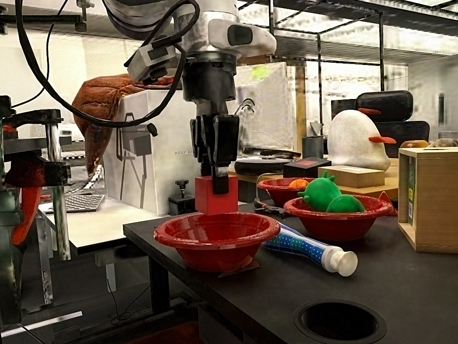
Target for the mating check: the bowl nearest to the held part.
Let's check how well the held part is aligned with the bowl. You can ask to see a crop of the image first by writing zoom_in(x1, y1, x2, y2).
zoom_in(140, 130, 320, 310)
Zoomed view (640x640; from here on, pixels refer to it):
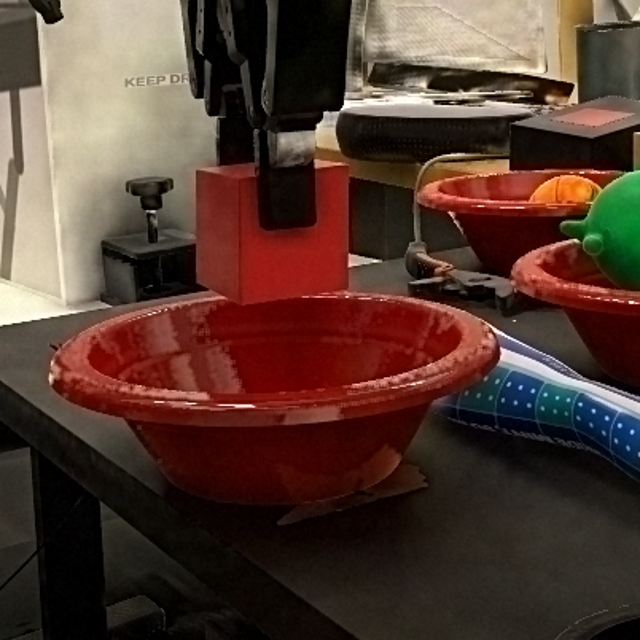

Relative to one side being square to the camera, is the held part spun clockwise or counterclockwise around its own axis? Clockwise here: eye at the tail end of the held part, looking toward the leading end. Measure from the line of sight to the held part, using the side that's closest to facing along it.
counterclockwise

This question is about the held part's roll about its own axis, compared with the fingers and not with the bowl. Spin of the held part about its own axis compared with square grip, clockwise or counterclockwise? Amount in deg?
6° counterclockwise

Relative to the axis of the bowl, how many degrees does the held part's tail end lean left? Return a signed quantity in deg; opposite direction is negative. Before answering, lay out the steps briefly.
Leading end at (271, 286)
20 mm back along its center line: (269, 236)
If it were straight, that would be at (268, 236)
The difference has a component of 0.5 px right
At about 2.54 px/mm, that's 0.5 / 2.54 = 0.2 mm
Its tail end leans asin(0.2 / 20) = 1° that way, so its leading end points left
Final answer: -1
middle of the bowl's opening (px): (276, 337)
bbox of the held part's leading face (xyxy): [194, 269, 351, 306]
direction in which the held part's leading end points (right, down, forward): [0.04, 0.99, 0.11]
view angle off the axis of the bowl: 76°
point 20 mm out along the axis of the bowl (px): (274, 288)

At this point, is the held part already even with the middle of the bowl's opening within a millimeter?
no
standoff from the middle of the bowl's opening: 20.5 mm
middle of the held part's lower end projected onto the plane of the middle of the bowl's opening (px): (273, 337)
